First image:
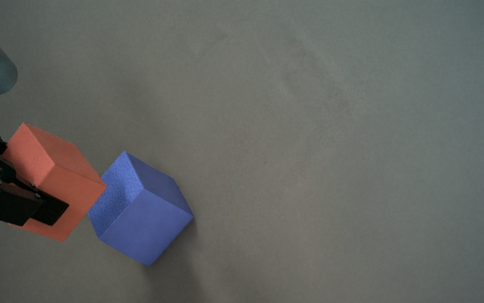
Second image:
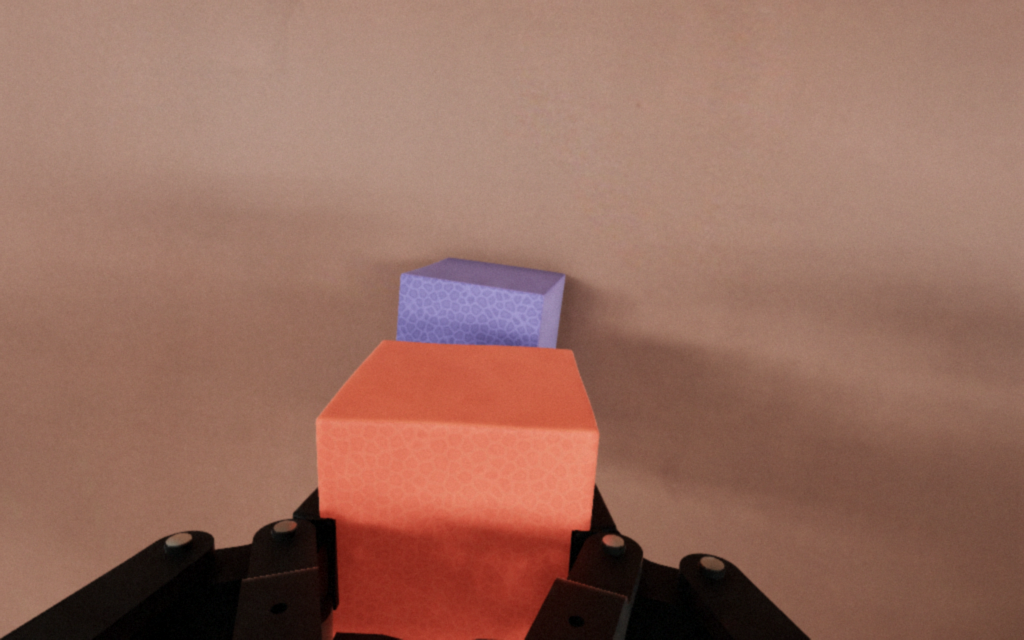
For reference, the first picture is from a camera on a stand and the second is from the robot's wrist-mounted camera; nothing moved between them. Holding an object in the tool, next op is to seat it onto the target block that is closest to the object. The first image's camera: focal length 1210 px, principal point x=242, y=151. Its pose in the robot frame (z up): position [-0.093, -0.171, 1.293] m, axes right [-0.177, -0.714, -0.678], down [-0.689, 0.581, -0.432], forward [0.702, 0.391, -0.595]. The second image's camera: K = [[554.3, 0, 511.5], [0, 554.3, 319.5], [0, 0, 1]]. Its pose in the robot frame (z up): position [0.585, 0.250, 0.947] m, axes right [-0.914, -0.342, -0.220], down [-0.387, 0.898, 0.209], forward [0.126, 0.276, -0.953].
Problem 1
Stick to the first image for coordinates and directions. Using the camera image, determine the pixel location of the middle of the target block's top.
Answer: x=111, y=193
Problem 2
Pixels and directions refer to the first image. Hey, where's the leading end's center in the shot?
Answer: x=69, y=193
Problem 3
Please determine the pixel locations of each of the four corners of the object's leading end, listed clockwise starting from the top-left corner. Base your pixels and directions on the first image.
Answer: x=75, y=144, x=108, y=186, x=63, y=244, x=32, y=200
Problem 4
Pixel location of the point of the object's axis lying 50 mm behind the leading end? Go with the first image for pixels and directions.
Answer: x=25, y=175
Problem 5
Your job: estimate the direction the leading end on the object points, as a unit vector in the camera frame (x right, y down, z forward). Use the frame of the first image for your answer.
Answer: [0.60, 0.31, 0.74]
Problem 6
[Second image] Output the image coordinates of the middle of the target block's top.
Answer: x=462, y=356
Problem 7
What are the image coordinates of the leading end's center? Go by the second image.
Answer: x=473, y=432
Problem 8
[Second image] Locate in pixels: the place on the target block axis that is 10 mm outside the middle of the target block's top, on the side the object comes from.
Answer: x=455, y=363
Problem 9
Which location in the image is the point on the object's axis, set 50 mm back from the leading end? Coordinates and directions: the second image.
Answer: x=457, y=523
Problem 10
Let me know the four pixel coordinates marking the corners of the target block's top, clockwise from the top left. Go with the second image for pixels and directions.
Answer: x=398, y=272, x=545, y=294, x=526, y=439, x=389, y=411
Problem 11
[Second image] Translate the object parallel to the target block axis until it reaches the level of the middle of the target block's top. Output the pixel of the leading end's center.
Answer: x=504, y=388
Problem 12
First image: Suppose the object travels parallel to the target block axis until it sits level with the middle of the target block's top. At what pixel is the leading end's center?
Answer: x=109, y=215
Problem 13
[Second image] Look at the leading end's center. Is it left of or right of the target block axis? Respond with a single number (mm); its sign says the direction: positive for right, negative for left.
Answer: 17.4
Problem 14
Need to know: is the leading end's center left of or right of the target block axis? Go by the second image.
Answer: Right
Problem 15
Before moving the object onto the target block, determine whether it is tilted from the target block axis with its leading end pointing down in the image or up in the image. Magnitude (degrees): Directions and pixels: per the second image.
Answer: Up, 1.7 deg
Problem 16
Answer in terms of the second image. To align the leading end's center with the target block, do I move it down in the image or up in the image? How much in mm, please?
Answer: Up, 12.5 mm
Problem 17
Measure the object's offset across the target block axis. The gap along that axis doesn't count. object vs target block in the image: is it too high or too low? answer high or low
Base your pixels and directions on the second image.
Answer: low
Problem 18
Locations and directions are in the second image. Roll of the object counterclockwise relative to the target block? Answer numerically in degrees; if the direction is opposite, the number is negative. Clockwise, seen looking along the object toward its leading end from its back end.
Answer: 3.6
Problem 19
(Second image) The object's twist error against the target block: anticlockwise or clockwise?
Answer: The twist error is anticlockwise.
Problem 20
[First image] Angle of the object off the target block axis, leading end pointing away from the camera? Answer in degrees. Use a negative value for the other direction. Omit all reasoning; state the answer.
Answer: 11.0
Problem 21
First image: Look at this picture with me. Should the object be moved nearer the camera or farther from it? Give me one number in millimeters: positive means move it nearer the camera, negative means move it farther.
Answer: -13.6 mm
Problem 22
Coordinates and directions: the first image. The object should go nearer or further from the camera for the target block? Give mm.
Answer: Further, 13.6 mm.
